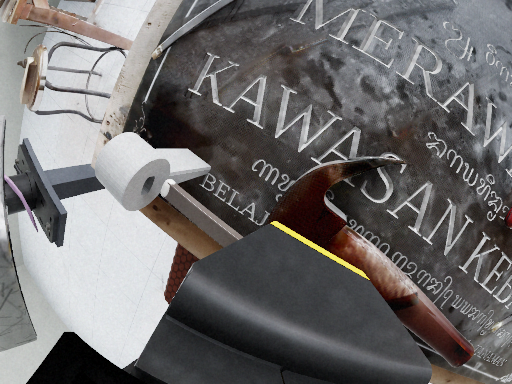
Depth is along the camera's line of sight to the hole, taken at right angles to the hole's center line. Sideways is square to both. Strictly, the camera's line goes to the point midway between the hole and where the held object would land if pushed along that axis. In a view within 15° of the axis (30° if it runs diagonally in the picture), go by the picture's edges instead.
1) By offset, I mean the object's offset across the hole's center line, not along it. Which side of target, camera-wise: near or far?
Near.

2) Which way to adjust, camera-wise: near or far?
Far.

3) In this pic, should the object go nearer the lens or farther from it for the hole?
Farther

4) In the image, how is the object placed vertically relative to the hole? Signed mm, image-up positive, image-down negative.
+5.5 mm

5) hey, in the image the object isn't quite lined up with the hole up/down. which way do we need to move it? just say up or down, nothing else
down

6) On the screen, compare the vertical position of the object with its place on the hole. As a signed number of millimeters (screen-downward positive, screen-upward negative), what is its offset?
-5.5 mm
